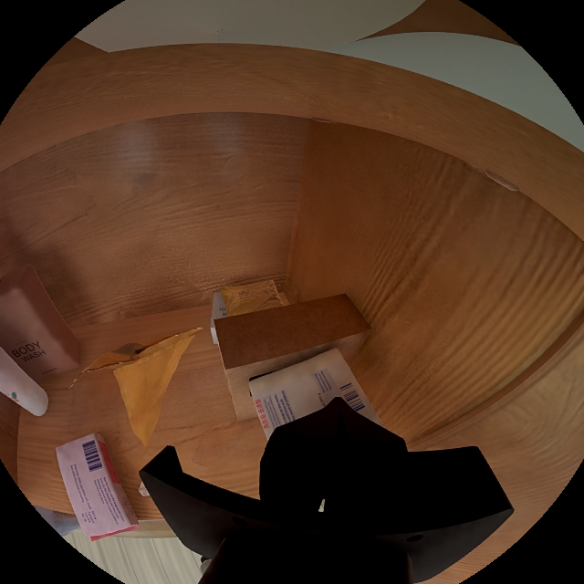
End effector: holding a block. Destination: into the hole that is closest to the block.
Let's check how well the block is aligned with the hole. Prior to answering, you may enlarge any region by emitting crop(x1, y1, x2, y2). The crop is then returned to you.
crop(180, 270, 370, 460)
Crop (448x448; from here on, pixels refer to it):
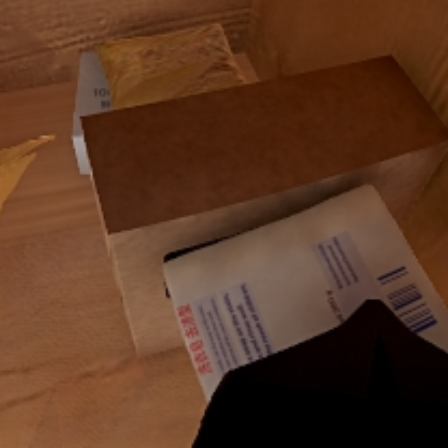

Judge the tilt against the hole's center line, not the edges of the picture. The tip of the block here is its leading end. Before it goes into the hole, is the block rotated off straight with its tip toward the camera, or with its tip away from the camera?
It's rotated with its tip away from the camera.

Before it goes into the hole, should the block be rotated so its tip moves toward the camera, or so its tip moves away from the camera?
It should be rotated so its tip moves toward the camera.

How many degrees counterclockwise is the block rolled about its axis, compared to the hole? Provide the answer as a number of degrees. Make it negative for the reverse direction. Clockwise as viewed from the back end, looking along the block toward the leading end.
13

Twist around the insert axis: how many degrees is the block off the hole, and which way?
13°, counterclockwise

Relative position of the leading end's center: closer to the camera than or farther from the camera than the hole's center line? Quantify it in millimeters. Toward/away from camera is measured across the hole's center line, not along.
Closer, 10 mm

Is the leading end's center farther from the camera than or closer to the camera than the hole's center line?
Closer
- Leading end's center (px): [271, 244]
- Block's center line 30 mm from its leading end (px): [307, 322]
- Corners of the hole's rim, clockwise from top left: [162, 253], [370, 192], [342, 245], [165, 300]
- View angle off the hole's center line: 68°
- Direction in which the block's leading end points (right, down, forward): [-0.37, -0.64, 0.68]
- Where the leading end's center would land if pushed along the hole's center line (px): [267, 237]
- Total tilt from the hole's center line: 2°
